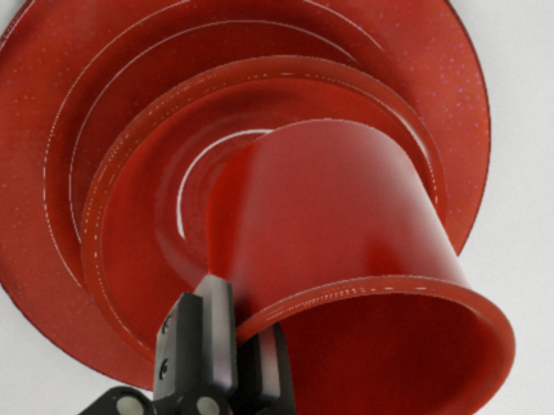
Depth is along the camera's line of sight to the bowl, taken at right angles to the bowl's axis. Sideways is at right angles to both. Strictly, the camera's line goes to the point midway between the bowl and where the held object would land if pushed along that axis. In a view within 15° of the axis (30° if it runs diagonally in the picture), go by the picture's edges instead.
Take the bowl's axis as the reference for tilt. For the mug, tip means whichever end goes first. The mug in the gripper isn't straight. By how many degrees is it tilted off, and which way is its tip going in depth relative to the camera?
10°, tip toward the camera

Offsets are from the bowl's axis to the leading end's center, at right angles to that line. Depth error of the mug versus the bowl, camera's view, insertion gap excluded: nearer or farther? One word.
nearer

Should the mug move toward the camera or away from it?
away

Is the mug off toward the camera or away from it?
toward

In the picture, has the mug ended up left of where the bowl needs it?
No

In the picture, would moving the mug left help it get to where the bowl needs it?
Yes

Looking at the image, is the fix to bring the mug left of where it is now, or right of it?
The fix is to bring it left.

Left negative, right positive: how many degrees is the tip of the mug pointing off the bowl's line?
11°

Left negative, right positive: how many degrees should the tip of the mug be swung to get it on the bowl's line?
-11°
